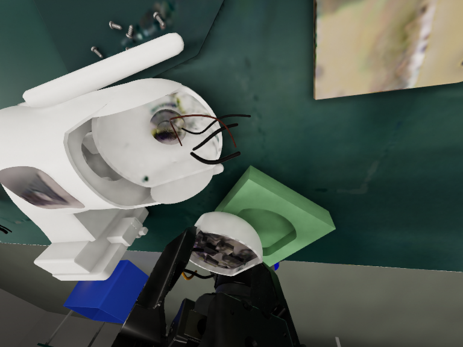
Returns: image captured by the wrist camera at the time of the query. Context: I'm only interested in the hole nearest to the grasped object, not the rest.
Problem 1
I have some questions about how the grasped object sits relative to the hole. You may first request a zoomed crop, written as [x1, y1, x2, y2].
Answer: [120, 100, 320, 300]
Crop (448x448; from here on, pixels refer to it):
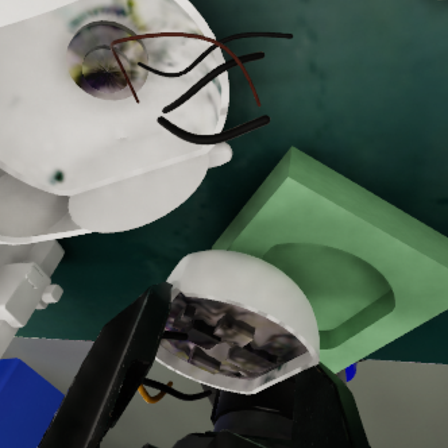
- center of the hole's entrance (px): (306, 302)
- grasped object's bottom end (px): (237, 290)
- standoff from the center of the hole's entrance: 5.9 mm
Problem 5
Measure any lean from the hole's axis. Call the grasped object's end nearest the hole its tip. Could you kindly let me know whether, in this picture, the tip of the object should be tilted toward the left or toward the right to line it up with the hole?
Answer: The tip should be tilted toward the left.
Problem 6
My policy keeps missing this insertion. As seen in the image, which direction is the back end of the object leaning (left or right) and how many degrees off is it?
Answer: Left, 3 degrees
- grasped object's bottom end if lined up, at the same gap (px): (306, 313)
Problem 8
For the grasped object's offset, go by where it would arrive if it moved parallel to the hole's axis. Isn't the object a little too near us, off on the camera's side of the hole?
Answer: Yes
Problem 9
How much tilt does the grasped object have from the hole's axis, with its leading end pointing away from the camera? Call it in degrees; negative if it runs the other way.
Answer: -4
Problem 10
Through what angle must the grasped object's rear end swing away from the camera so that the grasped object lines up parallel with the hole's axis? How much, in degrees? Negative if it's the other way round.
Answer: -4
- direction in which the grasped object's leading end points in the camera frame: [0.21, -0.62, 0.76]
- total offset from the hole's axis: 34.6 mm
